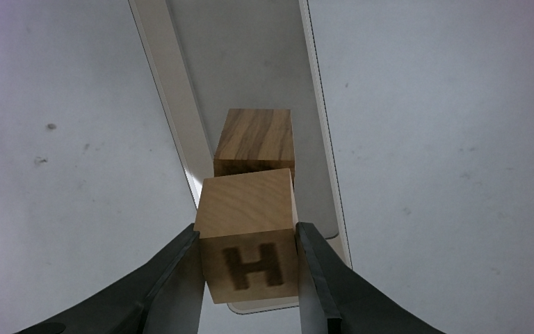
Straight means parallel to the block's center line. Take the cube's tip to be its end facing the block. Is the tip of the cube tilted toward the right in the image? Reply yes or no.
no

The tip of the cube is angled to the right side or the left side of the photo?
It is angled to the left side.

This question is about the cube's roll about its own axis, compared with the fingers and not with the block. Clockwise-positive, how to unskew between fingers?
+9°

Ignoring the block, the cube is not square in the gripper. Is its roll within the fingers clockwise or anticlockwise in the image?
Anticlockwise

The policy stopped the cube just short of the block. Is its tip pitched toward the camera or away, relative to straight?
Its tip is pitched toward the camera.

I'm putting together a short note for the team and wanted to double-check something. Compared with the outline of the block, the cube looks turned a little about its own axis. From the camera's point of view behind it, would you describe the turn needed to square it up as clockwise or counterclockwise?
Clockwise

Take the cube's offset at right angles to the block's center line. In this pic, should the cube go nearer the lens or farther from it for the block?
Nearer
